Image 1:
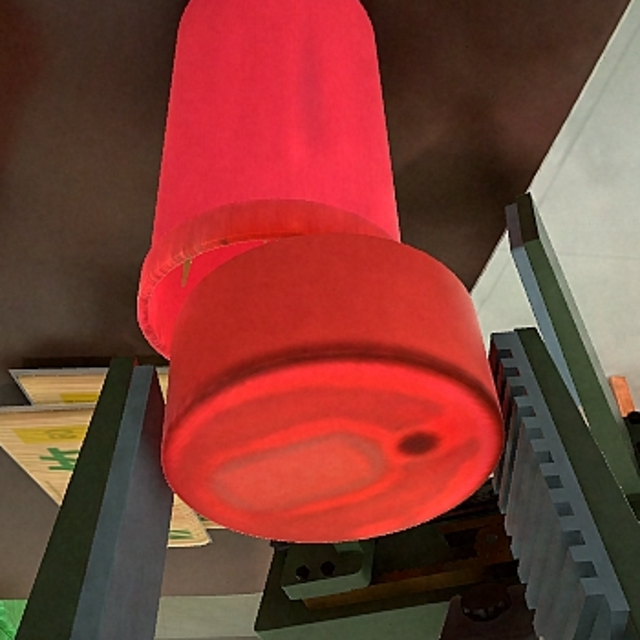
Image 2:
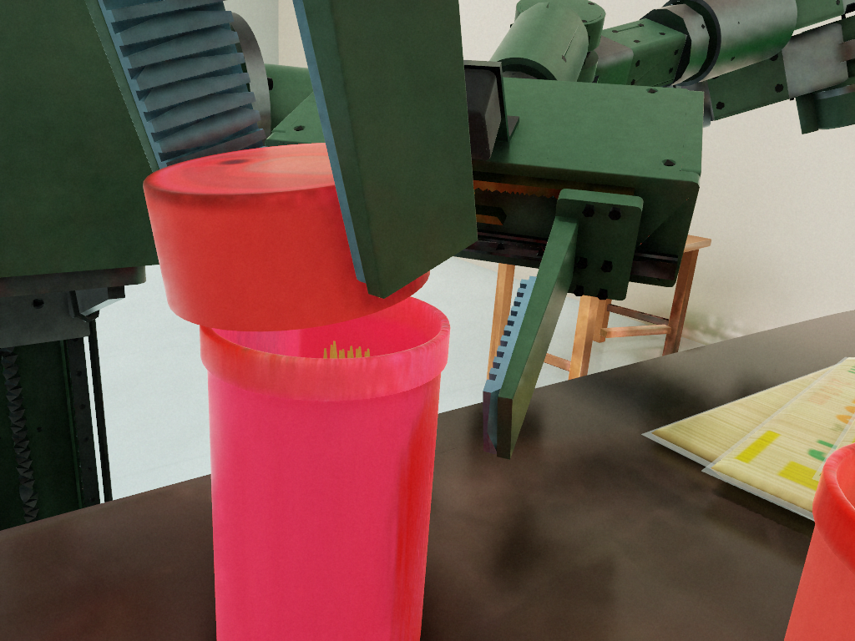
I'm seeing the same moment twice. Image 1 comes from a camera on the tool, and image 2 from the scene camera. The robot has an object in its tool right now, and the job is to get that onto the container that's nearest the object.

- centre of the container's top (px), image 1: (278, 322)
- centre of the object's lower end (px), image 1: (327, 348)
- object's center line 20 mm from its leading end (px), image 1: (335, 450)
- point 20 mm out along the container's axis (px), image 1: (279, 428)
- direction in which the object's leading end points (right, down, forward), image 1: [-0.08, -0.70, 0.70]
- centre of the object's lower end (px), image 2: (302, 277)
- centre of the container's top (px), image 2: (328, 315)
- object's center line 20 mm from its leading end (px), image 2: (288, 177)
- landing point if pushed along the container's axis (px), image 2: (302, 305)
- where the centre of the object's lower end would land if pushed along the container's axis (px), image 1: (325, 319)
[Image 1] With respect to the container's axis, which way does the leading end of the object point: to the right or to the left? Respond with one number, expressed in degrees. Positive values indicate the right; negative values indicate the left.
-1
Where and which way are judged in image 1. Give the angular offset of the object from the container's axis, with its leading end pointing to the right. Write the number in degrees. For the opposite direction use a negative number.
-1
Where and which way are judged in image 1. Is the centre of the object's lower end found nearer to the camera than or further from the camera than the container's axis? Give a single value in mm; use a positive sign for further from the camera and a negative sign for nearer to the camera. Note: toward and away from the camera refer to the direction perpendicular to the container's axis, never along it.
-0.5
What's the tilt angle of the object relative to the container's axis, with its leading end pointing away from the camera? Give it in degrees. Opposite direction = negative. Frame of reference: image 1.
9
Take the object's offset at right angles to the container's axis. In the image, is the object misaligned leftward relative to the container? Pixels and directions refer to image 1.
No
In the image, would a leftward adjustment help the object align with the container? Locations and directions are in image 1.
Yes
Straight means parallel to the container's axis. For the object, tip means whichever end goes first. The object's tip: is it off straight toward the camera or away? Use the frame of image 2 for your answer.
Away, by 5°.
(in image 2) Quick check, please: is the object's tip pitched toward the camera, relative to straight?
No
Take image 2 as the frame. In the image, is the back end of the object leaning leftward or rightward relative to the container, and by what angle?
Leftward, 8°
